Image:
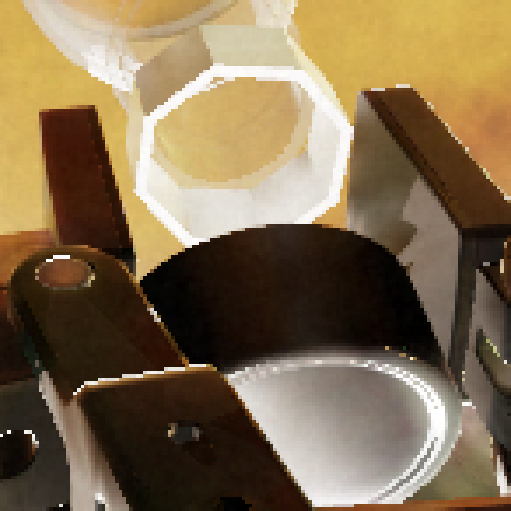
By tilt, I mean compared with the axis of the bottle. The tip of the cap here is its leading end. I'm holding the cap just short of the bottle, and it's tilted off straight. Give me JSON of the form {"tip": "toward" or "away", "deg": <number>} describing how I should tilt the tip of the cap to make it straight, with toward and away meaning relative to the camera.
{"tip": "away", "deg": 14.7}

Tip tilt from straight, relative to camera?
14.7° toward the camera.

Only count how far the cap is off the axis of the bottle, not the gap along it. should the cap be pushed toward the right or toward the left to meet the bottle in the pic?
toward the right
